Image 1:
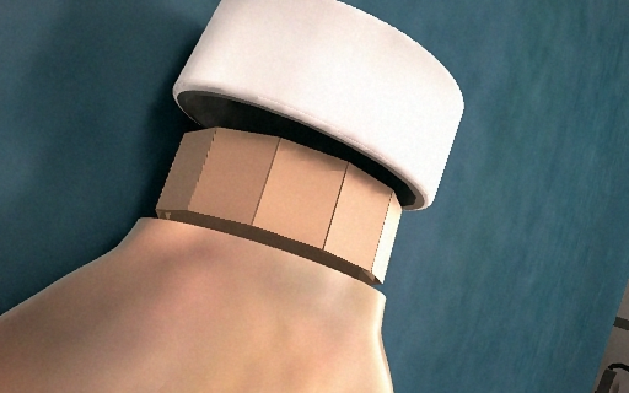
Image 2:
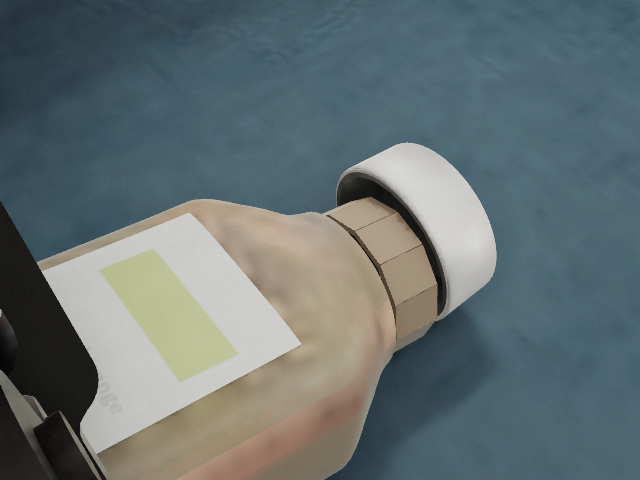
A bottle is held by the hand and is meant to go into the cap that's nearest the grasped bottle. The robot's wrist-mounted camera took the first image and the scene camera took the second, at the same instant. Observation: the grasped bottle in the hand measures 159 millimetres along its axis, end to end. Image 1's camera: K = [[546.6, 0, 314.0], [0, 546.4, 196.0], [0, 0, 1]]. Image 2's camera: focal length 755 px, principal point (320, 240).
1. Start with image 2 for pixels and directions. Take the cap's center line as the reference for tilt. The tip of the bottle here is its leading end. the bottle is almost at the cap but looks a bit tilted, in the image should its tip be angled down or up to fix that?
its tip should be angled up.
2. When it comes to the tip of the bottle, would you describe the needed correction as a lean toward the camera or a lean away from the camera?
Toward
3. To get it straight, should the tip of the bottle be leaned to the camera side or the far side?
Lean it 7° to the camera side.
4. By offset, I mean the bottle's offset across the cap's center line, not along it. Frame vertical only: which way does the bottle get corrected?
Toward the top
